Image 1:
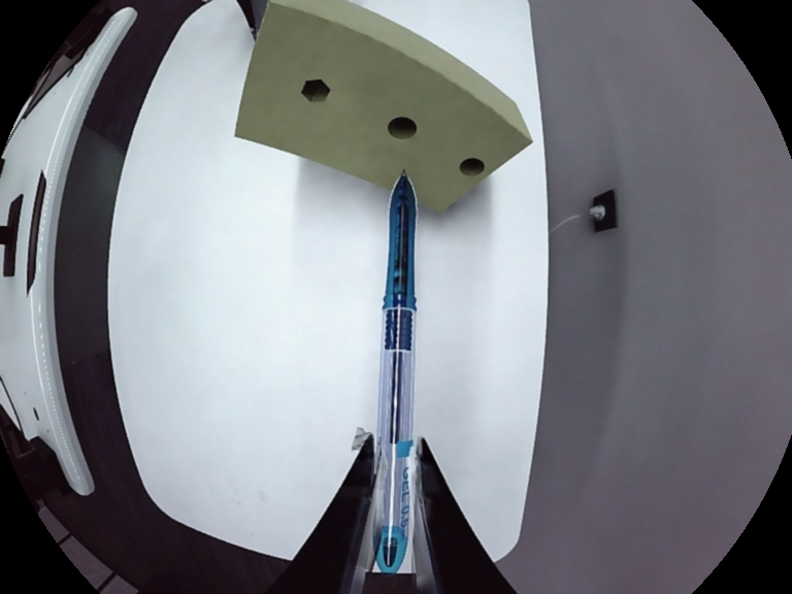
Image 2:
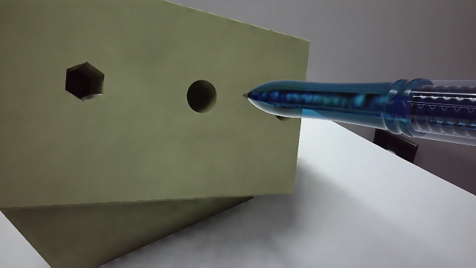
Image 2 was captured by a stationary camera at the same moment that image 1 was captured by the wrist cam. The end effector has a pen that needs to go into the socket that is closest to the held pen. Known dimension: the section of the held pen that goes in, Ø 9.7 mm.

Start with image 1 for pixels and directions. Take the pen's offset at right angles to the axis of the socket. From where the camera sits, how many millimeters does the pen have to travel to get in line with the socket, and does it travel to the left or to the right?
1.6 mm, to the left

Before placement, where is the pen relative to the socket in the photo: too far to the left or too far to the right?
It's too far to the right.

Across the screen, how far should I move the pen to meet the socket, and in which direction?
1.6 mm to the left

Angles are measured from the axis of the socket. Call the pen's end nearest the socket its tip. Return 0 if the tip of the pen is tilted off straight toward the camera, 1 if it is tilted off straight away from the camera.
0
